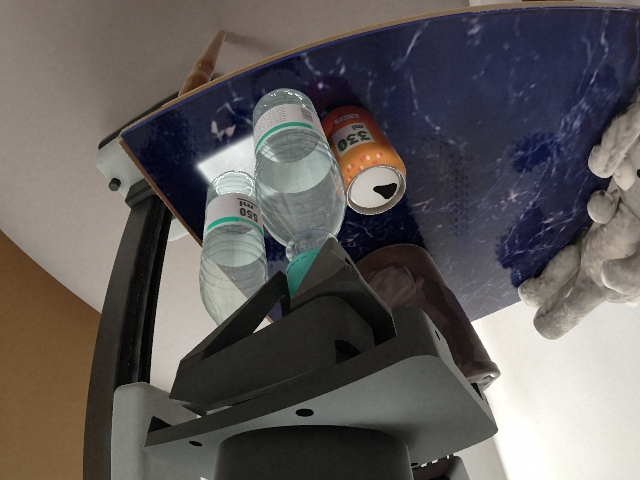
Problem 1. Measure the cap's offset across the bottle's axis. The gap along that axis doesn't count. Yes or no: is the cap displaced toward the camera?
Yes
